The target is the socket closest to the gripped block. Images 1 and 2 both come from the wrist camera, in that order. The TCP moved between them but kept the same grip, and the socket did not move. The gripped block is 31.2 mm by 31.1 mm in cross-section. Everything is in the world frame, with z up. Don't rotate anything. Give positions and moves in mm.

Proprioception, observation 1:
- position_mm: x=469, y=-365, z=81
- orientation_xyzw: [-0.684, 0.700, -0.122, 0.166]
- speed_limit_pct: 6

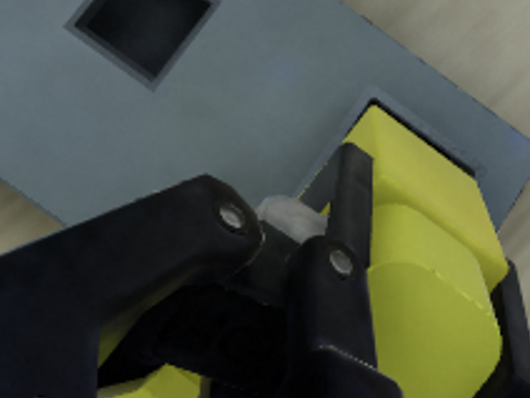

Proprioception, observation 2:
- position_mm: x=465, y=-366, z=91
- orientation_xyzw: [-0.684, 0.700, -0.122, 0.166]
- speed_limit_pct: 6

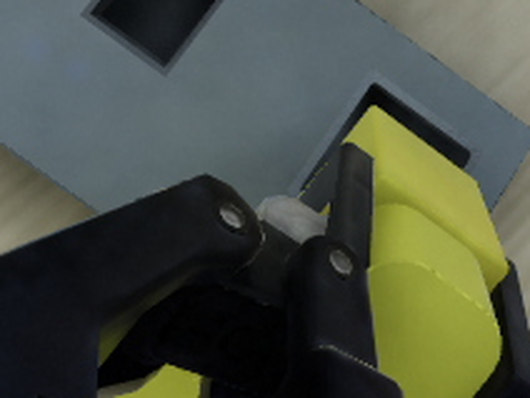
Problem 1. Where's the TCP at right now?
x=465, y=-366, z=91
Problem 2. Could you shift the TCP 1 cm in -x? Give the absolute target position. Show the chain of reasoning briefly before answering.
Now at x=465, y=-366, z=91
Move by x=-10, y=0, z=0
x: 465 - 10 = 455
y: -366 + 0 = -366
z: 91 + 0 = 91
=> x=455, y=-366, z=91
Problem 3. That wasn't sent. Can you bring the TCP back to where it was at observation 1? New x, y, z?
x=469, y=-365, z=81
